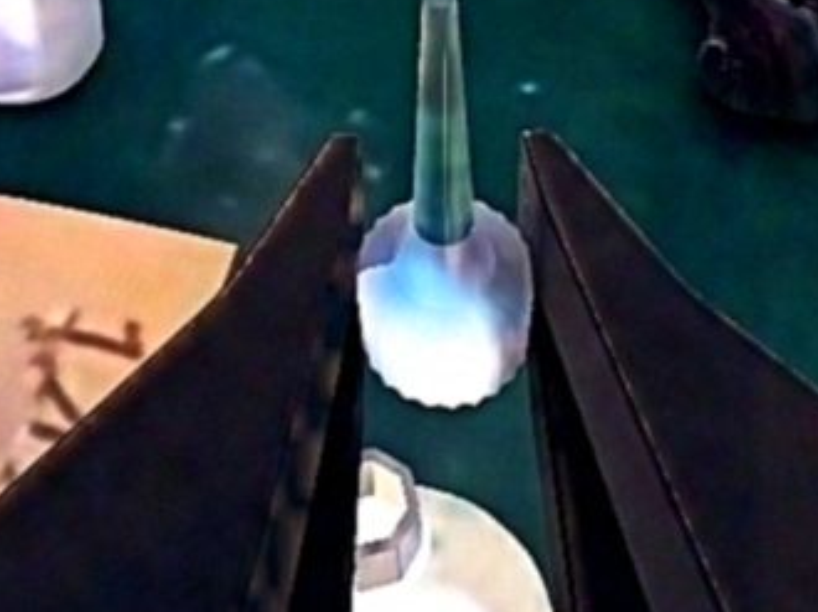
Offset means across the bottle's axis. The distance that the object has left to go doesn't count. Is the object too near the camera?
Yes
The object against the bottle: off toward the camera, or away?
toward the camera
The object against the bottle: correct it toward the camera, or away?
away
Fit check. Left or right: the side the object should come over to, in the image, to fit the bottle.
Left
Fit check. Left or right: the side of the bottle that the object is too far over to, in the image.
Right
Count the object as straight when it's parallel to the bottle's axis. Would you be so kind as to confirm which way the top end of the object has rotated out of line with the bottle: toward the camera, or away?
Toward
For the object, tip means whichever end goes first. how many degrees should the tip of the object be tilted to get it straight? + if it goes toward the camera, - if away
+8°
